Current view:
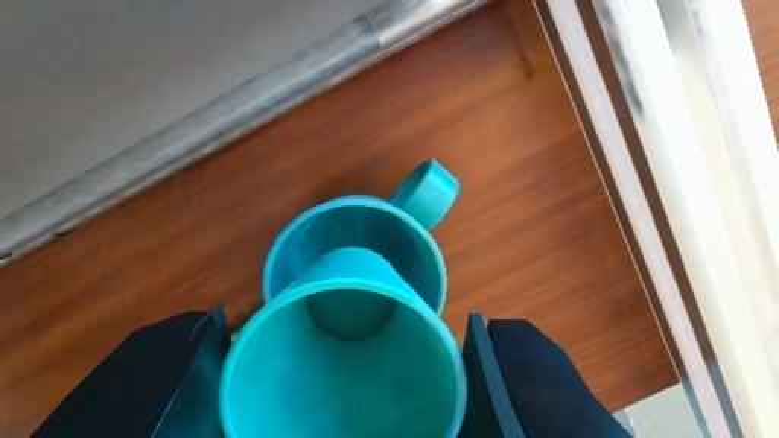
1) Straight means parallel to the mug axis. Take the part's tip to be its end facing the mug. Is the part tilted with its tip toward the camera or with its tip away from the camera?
It's tilted 6.8° with its tip away from the camera.
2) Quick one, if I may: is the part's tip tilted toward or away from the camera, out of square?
Away
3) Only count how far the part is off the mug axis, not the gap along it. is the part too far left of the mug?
yes
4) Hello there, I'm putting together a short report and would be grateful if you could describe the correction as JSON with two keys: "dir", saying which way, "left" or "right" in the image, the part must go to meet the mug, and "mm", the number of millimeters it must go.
{"dir": "right", "mm": 1.1}
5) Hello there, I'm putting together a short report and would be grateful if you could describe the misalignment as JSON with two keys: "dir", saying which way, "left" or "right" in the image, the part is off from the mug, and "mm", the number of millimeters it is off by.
{"dir": "left", "mm": 1.1}
